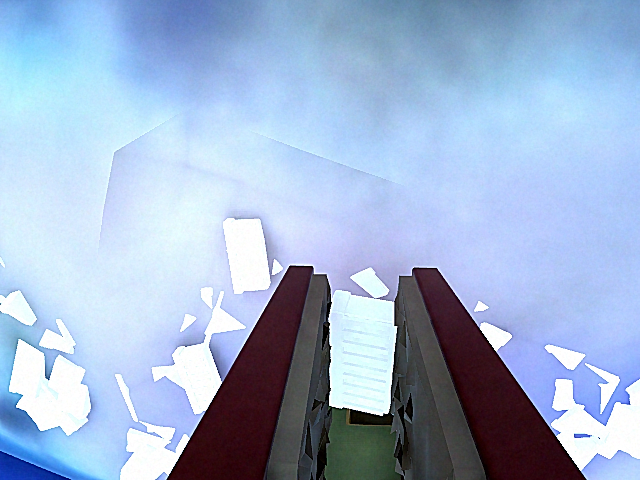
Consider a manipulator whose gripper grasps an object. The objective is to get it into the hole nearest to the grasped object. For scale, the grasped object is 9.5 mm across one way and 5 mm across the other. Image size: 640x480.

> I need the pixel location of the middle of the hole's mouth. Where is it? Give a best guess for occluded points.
(377, 414)

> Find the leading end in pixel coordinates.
(360, 400)

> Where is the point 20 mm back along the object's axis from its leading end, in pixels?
(364, 307)

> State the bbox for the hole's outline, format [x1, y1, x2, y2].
[348, 404, 408, 425]

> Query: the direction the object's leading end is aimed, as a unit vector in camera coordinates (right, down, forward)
[0.02, 0.82, 0.57]

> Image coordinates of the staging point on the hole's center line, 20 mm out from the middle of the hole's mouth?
(377, 313)

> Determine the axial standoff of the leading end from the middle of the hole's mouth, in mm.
8.6 mm

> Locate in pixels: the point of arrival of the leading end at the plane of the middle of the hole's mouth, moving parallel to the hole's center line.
(361, 445)

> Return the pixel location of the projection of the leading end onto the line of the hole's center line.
(377, 372)

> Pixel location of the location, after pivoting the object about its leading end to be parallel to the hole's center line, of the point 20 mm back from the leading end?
(359, 283)

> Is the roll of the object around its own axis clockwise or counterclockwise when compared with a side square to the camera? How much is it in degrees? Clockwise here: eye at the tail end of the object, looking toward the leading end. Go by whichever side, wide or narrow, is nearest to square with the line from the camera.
Clockwise, 10°

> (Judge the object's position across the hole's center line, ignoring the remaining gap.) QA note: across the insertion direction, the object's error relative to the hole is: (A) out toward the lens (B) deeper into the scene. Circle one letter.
A

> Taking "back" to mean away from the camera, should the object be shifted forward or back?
back

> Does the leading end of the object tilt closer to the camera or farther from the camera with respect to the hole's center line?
Farther

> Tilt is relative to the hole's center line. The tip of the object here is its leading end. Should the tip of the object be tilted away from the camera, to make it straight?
No

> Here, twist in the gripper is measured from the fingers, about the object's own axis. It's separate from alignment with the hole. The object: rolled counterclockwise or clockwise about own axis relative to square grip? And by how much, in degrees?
Clockwise, 12°

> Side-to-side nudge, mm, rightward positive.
2.9 mm

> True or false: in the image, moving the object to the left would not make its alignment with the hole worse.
False

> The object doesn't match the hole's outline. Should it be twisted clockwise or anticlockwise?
anticlockwise

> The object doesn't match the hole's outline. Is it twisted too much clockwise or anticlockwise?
clockwise

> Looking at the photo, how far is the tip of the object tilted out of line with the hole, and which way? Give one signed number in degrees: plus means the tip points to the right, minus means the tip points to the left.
-2°
